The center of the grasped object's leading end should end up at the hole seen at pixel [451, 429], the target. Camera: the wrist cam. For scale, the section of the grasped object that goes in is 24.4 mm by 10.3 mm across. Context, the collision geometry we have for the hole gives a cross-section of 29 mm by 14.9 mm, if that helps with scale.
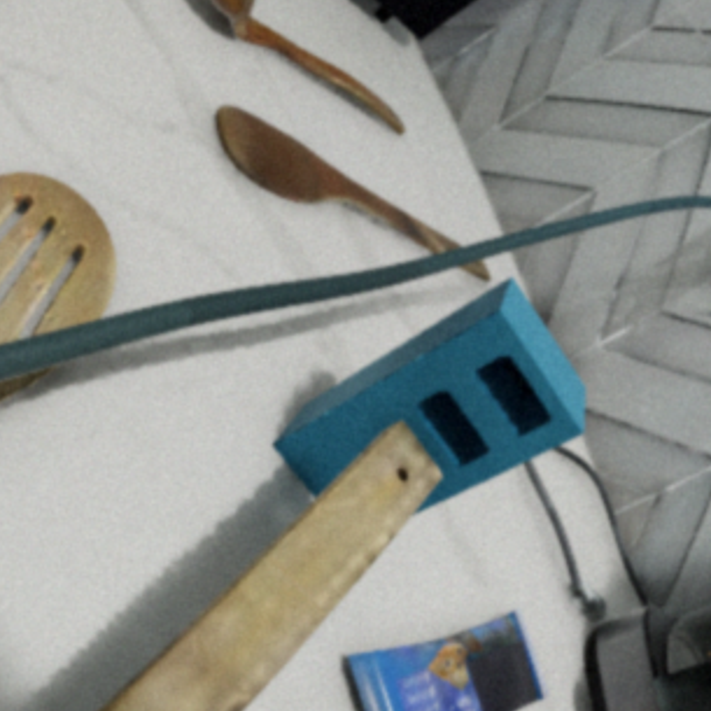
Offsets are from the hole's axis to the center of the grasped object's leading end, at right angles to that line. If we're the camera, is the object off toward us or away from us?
away from us
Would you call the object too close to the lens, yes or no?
No
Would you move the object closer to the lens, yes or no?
Yes
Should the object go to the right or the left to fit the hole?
It should go to the right.
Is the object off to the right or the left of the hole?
It's off to the left.
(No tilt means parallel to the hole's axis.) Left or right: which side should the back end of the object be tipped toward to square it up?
Right
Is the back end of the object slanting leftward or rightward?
It slants leftward.
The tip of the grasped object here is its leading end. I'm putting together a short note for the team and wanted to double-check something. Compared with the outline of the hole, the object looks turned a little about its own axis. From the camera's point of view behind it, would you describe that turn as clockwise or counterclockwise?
Counterclockwise
